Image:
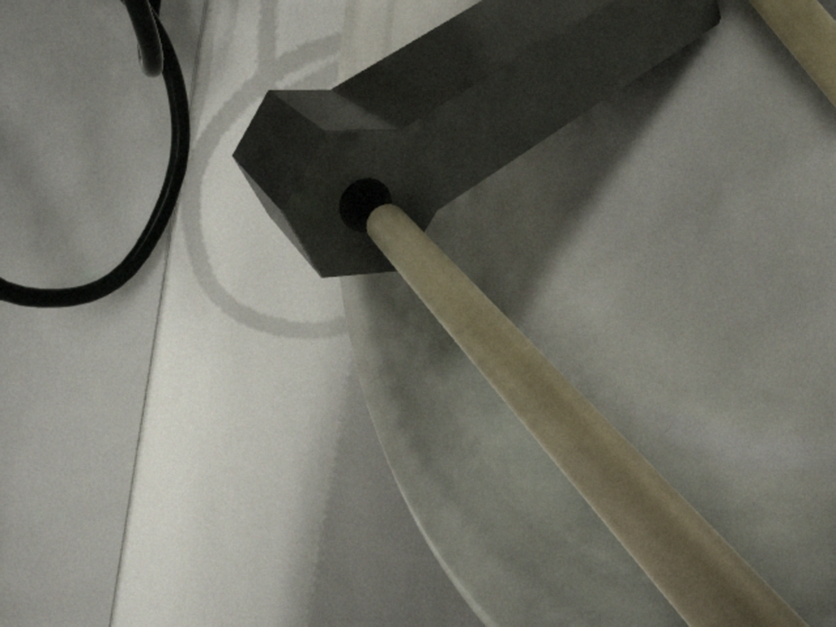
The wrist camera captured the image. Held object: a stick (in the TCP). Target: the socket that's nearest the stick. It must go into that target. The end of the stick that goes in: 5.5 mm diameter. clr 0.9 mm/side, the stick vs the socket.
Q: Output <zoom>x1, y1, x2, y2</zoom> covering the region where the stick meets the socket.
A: <zoom>280, 120, 490, 330</zoom>
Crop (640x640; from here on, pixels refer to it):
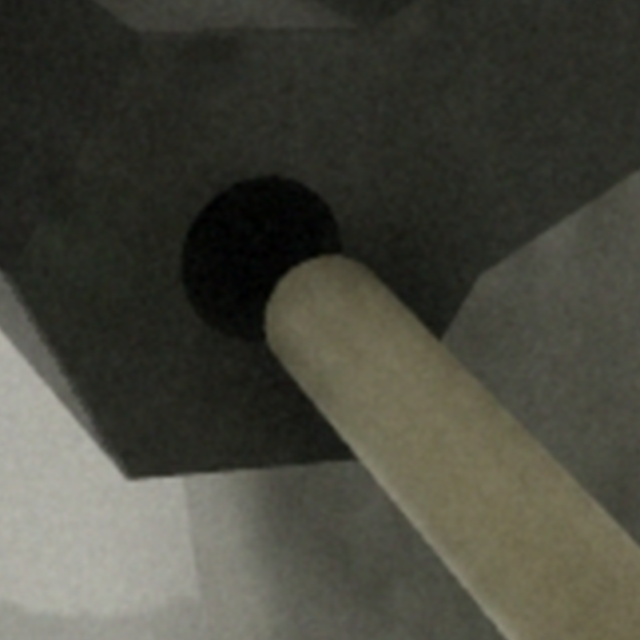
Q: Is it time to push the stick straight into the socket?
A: No. Tilt the stick's rear end 4° right, pivoting on its leading end. Shift the stick 2.3 mm left and 2.3 mm toward the top of the picture. Then slide it straight in.
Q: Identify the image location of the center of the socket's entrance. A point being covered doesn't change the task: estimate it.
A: [262, 259]
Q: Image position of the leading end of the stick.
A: [322, 312]
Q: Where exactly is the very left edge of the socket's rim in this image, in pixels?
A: [180, 270]
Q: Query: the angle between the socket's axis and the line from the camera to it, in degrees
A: 26°
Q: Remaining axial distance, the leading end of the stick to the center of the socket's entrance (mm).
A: 1.2 mm
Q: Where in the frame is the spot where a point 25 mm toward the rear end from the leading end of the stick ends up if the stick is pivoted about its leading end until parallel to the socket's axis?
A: [574, 526]
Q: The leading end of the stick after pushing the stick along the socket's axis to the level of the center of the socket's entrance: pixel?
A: [312, 303]
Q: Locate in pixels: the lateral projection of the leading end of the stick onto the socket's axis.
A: [272, 268]
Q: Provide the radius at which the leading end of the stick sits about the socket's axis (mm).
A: 3.2 mm
